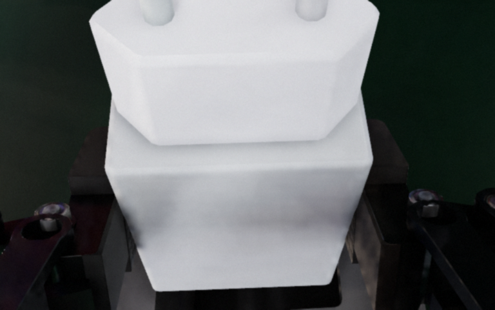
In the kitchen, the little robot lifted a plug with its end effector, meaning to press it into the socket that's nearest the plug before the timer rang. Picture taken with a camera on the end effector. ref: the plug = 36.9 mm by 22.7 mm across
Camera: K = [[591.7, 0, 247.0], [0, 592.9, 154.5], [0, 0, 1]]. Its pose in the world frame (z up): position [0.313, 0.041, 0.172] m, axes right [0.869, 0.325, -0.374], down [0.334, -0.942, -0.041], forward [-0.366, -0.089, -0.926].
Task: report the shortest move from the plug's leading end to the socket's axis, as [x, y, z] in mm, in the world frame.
[1.3, -1.1, 0.7]
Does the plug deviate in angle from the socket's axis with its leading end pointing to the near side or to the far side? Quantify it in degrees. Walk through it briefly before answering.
Leading end at (240, 238)
50 mm back along its center line: (237, 96)
If it were straight, that would be at (185, 96)
The difference has a component of 16.1 px to the near side
At about 5.4 px/mm, that's 16.1 / 5.4 = 3.0 mm
Its rear end leans asin(3.0 / 50) = 3° that way, so its leading end points to the far side
So: 3° to the far side
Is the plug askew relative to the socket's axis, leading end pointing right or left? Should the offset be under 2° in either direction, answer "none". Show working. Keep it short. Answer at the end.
Leading end at (240, 238)
50 mm back along its center line: (237, 96)
If it were straight, that would be at (185, 96)
The difference has a component of 47.2 px right
At about 6.95 px/mm, that's 47.2 / 6.95 = 6.8 mm
Its rear end leans asin(6.8 / 50) = 8° that way, so its leading end points left
So: Left
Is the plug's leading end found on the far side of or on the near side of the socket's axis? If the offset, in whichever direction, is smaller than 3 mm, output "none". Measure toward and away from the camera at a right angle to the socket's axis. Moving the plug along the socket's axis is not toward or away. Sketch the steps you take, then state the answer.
Leading end at (240, 238), socket at (246, 254)
Gap along the axis ≈ 4.7 mm
Pushed straight in, it lands at (244, 247)
Its miss has a component of 7.7 px to the far side
Scale that way ≈ 4.17 px/mm
Offset = 7.7 / 4.17 = 1.8 mm
So: none
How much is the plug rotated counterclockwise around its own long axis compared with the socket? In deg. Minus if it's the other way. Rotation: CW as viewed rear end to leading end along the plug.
2
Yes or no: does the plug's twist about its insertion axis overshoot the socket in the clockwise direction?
No
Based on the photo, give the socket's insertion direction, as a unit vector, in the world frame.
[0.00, -0.52, -0.85]
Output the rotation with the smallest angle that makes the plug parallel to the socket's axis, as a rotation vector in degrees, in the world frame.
[4, -7, 4]
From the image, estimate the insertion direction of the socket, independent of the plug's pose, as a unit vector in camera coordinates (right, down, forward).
[0.15, 0.53, 0.84]
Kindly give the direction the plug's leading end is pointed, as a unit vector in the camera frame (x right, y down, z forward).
[0.00, 0.53, 0.85]
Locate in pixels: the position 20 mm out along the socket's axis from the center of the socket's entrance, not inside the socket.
(230, 214)
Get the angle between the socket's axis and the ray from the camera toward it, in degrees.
24
